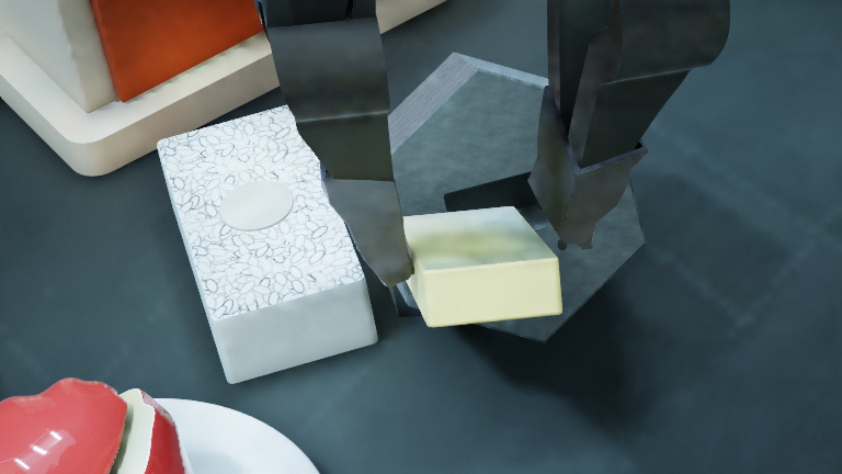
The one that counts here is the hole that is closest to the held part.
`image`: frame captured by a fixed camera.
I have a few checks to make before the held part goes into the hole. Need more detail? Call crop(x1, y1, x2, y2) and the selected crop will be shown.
crop(250, 20, 670, 440)
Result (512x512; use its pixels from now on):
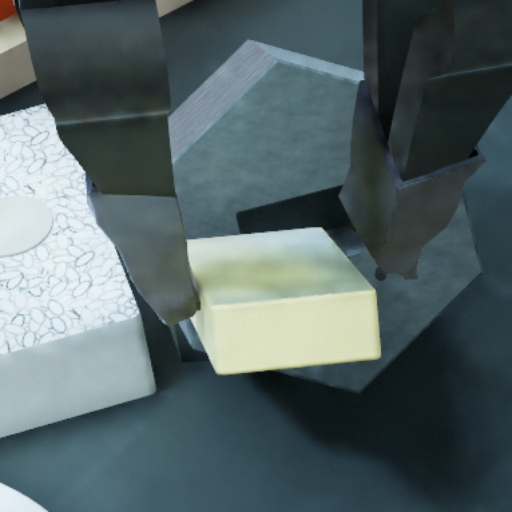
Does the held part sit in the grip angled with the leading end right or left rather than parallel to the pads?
Right
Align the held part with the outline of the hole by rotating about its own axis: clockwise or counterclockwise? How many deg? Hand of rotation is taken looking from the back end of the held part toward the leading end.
Counterclockwise, 8.9 degrees
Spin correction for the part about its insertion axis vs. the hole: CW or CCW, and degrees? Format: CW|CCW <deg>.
CCW 8.9
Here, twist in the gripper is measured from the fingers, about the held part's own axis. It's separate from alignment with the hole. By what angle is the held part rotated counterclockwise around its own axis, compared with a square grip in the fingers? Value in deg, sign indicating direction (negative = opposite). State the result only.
-2.0
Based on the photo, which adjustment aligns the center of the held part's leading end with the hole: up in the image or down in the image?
Up
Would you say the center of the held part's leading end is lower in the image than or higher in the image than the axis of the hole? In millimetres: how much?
Lower, 4.8 mm
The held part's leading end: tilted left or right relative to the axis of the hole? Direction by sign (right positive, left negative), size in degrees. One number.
0.9
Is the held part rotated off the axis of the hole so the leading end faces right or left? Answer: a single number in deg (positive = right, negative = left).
0.9
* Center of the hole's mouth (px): [318, 227]
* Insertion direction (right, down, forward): [-0.09, -0.13, 0.99]
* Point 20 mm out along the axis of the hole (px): [332, 242]
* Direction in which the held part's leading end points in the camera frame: [-0.08, -0.14, 0.99]
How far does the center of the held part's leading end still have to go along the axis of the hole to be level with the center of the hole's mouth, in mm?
Unclear when looking along the axis: probably 0 to 45 mm. A side view would help.
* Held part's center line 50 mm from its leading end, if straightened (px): [284, 305]
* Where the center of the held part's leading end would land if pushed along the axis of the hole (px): [245, 255]
